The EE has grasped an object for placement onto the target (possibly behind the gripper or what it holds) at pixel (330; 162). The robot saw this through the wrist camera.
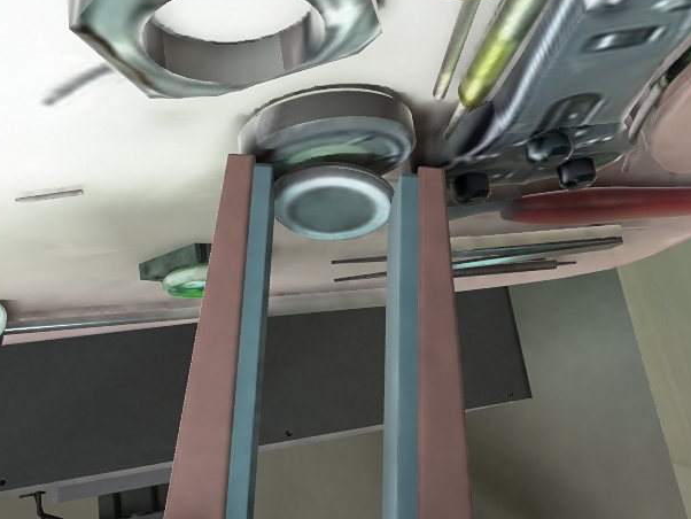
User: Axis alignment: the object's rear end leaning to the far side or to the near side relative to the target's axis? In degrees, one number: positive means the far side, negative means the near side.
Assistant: -17
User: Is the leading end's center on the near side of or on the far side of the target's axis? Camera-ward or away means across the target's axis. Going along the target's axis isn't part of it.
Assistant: far side
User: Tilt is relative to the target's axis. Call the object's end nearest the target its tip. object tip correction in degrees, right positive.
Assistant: -9
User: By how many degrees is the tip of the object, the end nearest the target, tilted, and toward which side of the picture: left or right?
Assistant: 9° to the right
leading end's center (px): (333, 197)
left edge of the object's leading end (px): (270, 198)
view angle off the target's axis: 69°
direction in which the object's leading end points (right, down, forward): [-0.02, -0.84, 0.54]
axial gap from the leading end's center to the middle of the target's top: 4.6 mm
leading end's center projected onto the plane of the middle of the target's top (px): (329, 174)
